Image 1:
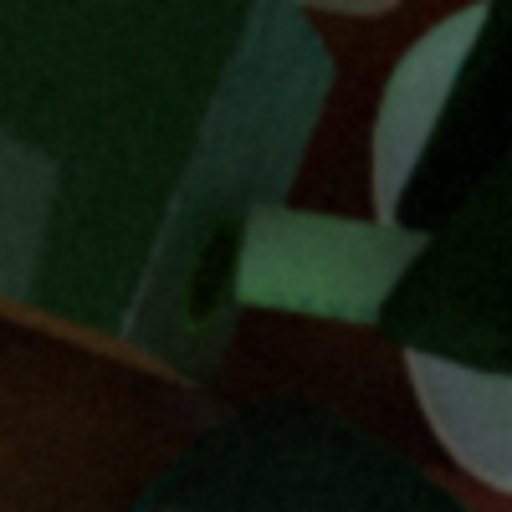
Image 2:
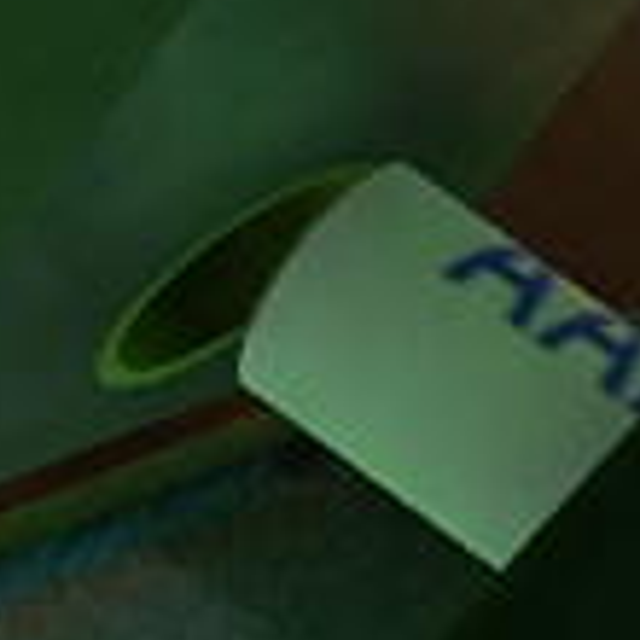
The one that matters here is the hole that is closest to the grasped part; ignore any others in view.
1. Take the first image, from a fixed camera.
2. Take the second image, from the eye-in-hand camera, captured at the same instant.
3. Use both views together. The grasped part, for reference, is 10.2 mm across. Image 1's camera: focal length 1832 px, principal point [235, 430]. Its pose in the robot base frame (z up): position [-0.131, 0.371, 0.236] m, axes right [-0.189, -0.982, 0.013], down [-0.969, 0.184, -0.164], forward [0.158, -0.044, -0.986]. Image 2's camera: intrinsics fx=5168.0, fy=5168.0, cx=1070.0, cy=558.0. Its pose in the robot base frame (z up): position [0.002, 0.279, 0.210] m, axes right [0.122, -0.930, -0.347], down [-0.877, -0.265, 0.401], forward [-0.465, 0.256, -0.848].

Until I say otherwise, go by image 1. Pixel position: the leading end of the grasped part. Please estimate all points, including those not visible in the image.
[241, 251]

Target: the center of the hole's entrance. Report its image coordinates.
[212, 273]

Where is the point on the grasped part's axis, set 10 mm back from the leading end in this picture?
[335, 267]

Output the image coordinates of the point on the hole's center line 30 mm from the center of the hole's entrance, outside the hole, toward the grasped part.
[480, 367]

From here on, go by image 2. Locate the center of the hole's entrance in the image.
[242, 275]

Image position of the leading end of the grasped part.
[314, 266]

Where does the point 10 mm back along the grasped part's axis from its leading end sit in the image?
[525, 419]

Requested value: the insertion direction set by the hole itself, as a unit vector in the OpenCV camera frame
[-0.61, -0.78, 0.15]

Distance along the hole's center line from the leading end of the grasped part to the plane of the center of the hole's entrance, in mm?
2.0 mm

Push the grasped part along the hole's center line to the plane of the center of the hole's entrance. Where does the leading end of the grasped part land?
[283, 225]

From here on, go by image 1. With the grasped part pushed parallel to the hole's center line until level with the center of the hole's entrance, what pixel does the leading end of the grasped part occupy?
[224, 245]

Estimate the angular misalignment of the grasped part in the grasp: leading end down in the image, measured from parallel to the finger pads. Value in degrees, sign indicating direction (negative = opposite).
0

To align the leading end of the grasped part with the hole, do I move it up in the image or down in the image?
down

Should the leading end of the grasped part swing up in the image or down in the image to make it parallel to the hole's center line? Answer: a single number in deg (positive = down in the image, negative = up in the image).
-10

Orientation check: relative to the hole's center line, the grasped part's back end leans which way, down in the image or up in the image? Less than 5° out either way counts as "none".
up

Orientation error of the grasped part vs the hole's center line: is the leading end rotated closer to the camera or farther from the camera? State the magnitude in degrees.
13° closer

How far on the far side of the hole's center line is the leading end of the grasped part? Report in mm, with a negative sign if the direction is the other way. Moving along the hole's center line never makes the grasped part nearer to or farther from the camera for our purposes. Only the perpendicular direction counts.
+0.5

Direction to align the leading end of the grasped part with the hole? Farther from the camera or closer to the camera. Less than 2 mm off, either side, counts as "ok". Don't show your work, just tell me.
ok

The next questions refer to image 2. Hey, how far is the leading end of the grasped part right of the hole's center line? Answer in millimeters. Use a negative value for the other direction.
+2.4

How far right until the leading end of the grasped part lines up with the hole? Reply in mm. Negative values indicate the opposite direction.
-2.4
